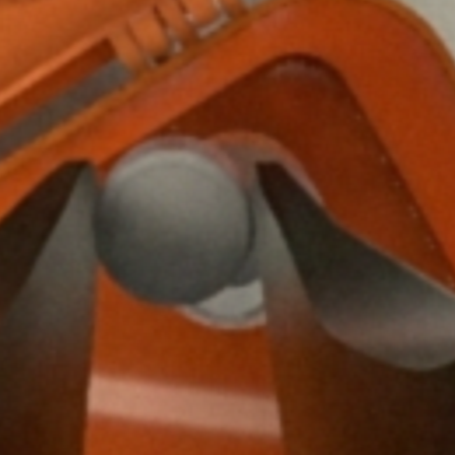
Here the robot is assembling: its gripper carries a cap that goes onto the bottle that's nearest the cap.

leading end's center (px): (175, 210)
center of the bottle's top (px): (228, 267)
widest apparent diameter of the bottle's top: 117 px
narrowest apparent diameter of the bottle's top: 113 px
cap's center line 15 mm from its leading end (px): (172, 224)
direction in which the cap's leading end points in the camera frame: [0.05, -0.06, 1.00]
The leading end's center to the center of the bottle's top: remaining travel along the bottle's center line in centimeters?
Unclear when looking along the axis: probably 0.00 to 1.40 cm. A look from the side would help.
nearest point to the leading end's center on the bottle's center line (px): (227, 274)
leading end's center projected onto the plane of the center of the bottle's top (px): (178, 205)
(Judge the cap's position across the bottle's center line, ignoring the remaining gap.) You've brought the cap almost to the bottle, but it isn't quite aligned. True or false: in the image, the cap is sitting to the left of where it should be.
True
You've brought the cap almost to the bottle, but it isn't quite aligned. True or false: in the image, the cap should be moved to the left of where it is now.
False
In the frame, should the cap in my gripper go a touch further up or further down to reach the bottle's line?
down
